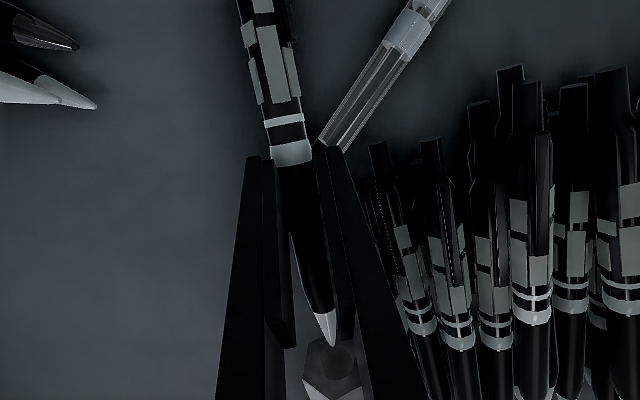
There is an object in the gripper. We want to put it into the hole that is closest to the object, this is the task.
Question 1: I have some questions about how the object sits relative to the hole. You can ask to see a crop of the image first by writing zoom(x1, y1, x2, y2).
zoom(220, 200, 420, 400)
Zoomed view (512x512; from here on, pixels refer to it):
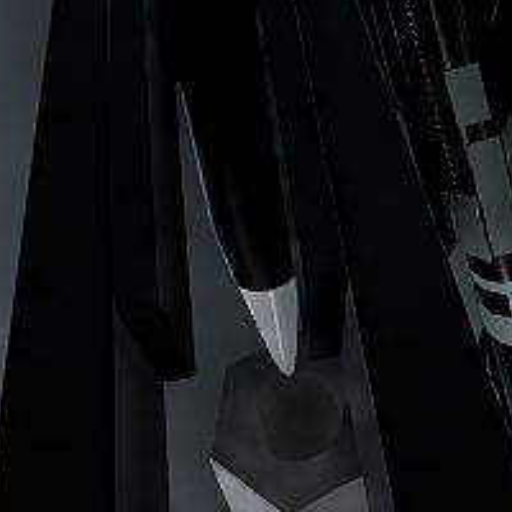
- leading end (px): [288, 371]
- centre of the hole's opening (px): [296, 413]
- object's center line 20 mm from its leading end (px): [258, 236]
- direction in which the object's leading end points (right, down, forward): [0.19, 0.95, 0.23]
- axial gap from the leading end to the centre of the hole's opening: 2 mm
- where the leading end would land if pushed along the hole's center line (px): [290, 379]
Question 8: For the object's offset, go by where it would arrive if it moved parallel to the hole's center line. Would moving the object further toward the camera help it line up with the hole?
Yes
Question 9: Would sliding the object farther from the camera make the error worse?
Yes
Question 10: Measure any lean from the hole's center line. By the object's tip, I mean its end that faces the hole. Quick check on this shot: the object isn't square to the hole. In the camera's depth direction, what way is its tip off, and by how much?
Toward the camera, 20°
